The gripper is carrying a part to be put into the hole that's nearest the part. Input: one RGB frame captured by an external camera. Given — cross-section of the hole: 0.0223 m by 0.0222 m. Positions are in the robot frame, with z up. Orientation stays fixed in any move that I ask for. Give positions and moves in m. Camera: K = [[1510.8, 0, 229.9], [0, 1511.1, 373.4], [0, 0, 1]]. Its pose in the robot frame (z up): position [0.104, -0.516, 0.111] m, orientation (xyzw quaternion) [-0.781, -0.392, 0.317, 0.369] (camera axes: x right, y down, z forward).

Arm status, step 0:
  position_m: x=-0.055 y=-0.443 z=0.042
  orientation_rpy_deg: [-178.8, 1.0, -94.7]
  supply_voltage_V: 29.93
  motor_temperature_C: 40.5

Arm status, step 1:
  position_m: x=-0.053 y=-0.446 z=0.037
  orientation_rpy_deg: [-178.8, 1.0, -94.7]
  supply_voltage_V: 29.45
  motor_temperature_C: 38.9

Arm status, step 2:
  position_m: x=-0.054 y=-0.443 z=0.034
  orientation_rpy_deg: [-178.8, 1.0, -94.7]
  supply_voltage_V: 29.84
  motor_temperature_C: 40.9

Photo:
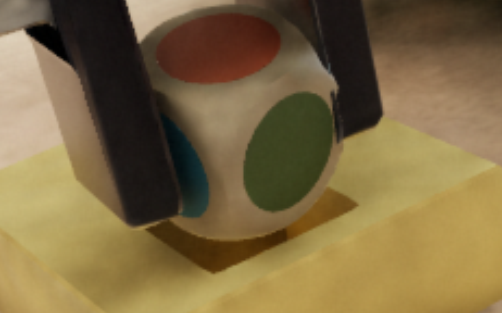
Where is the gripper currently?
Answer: x=-0.054 y=-0.443 z=0.034

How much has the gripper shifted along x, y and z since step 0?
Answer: x=0.001 y=0.000 z=-0.008

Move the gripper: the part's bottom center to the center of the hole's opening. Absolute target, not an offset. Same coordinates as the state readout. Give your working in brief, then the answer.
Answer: Now at x=-0.054 y=-0.443 z=0.034
Move by x=0.000 y=0.000 z=-0.003
x: -0.054 + 0.000 = -0.054
y: -0.443 + 0.000 = -0.443
z: 0.034 - 0.003 = 0.031
Answer: x=-0.054 y=-0.443 z=0.031

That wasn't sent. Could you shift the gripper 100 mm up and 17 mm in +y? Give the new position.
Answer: x=-0.054 y=-0.426 z=0.134
